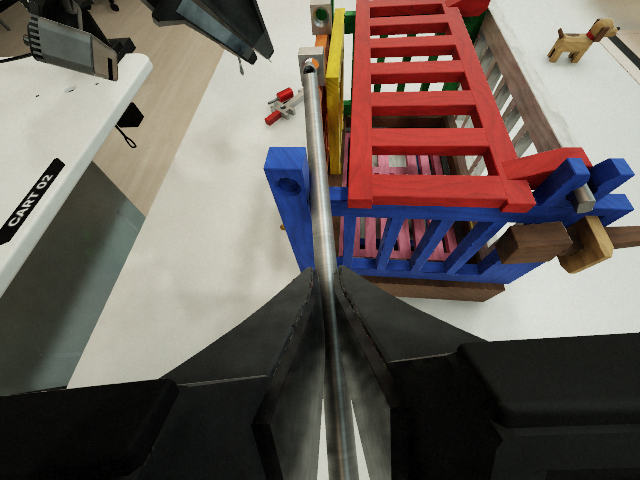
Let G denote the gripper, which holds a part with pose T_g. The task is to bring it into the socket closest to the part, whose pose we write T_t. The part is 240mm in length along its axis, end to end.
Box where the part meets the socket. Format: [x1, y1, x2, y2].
[260, 10, 360, 110]
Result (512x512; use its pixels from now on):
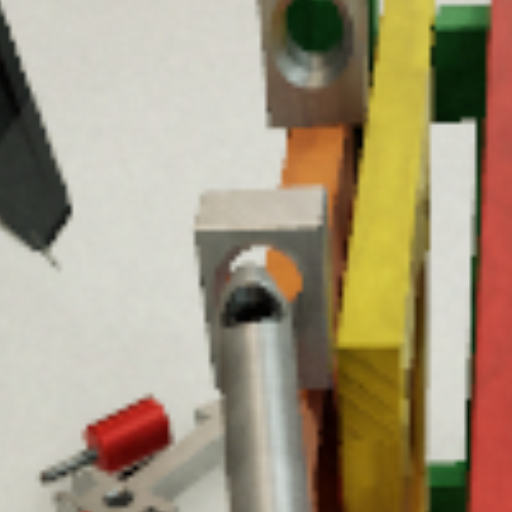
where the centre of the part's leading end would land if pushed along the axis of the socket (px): (254, 263)
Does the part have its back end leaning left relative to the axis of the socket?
no
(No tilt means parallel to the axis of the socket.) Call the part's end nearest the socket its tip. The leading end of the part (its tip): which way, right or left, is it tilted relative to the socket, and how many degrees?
Left, 10°
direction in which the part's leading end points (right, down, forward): [-0.07, -0.91, 0.42]
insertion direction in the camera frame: [0.09, -0.87, 0.48]
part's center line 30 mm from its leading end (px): (266, 470)
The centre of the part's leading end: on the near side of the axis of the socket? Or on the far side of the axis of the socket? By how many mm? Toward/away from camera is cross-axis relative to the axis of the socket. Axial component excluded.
near side, 3.0 mm
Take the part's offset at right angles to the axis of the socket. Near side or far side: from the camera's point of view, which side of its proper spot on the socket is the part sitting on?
Near side
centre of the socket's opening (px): (263, 296)
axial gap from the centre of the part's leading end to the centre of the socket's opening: 4.0 mm
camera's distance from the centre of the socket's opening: 17.5 cm
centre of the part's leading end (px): (250, 282)
